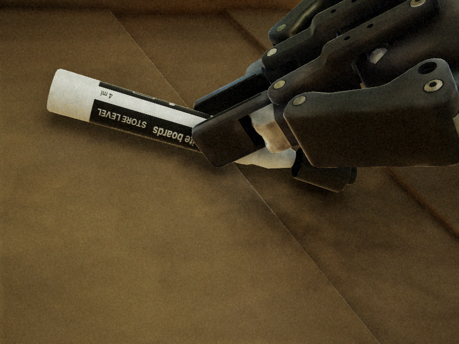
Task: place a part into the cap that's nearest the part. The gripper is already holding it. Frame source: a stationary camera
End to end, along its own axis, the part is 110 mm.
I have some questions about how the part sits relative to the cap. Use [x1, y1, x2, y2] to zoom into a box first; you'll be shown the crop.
[250, 110, 350, 210]
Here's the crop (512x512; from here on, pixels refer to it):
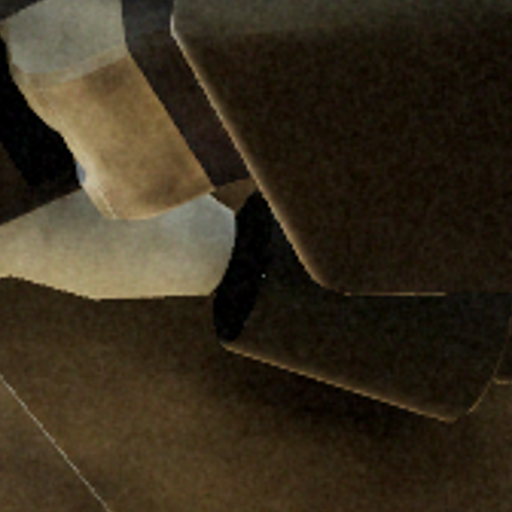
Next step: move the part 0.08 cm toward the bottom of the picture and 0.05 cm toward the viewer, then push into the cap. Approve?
Not yet. Swing the part's rear end 3 deg toward the bottom of the picture and 4 deg away from the viewer, pivoting on its leading end. Then make that move, and push it straight in.
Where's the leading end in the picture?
(216, 251)
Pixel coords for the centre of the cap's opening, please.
(244, 267)
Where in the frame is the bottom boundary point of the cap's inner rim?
(225, 345)
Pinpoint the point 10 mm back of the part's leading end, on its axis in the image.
(115, 222)
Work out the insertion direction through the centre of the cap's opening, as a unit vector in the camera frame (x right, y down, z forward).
[0.96, 0.22, 0.16]
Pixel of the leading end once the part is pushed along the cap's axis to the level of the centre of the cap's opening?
(245, 258)
